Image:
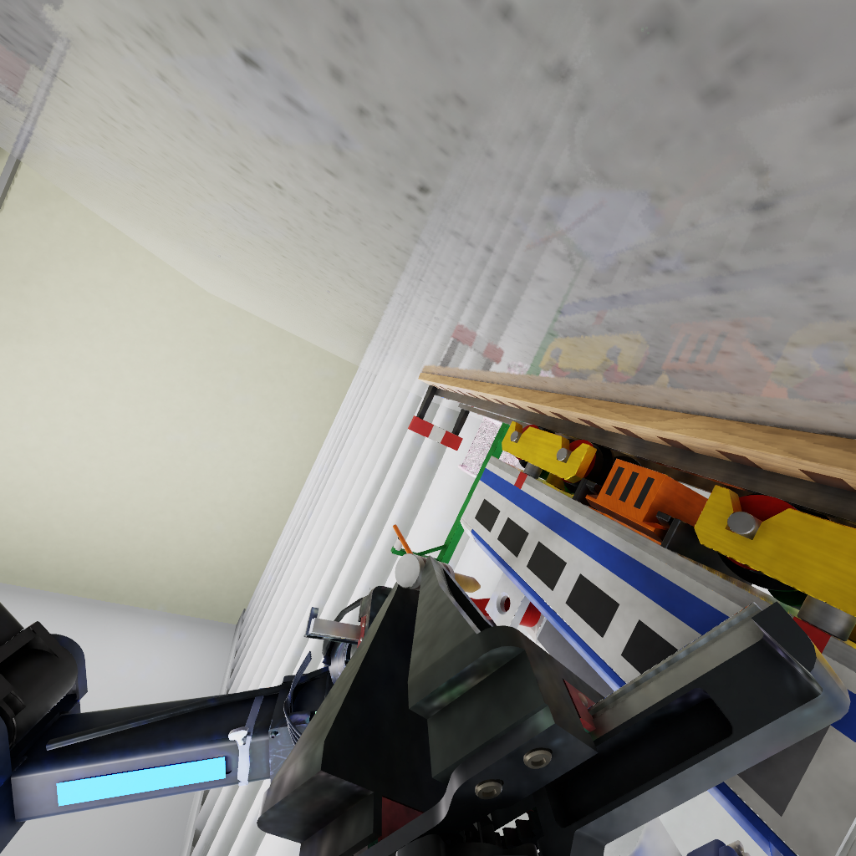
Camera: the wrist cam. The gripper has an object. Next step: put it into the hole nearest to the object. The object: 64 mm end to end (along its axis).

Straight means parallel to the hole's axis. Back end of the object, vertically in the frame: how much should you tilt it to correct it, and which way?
2°, up
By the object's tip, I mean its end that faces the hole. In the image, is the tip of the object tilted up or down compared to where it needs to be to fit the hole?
up
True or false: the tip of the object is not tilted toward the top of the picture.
False
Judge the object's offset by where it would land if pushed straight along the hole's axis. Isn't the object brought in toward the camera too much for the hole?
No
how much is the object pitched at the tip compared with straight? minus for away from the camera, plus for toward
-23°
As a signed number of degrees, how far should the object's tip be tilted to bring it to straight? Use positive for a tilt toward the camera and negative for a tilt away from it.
+23°
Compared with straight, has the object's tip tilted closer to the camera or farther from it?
Farther from the camera.
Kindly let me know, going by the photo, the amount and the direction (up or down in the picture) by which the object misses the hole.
Up, 4.7 mm
